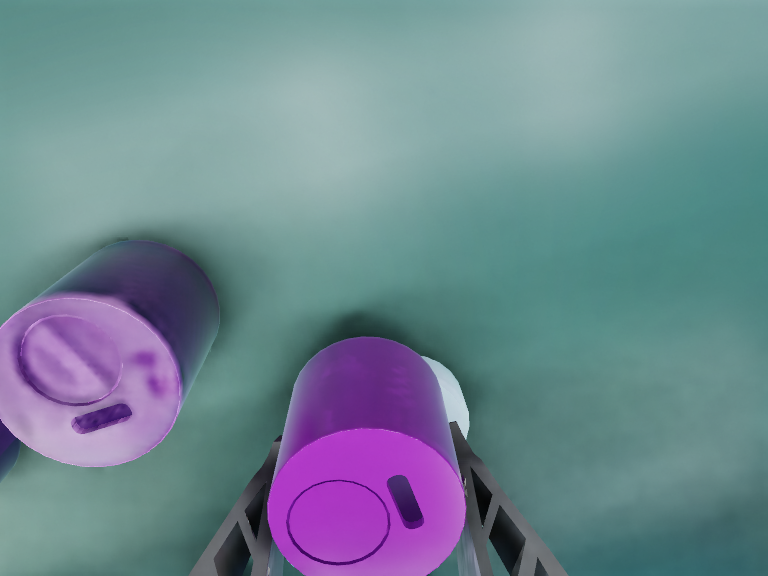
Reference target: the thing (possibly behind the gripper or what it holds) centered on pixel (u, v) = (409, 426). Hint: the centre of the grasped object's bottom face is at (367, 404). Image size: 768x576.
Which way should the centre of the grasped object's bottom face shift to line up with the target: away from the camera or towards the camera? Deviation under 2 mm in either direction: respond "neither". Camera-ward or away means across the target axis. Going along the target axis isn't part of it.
away
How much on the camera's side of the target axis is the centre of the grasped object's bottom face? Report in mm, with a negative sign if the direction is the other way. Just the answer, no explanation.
7
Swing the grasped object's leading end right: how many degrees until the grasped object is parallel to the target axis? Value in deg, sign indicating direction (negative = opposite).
-1
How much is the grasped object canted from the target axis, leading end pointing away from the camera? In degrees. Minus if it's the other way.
1
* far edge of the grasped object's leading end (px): (374, 468)
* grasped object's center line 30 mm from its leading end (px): (367, 514)
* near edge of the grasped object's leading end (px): (358, 335)
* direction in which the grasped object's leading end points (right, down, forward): [-0.02, -0.33, 0.94]
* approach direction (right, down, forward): [-0.05, -0.34, 0.94]
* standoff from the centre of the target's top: 3 mm
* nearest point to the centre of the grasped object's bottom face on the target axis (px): (411, 435)
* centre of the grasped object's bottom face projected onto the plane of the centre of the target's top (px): (366, 396)
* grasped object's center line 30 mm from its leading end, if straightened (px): (372, 515)
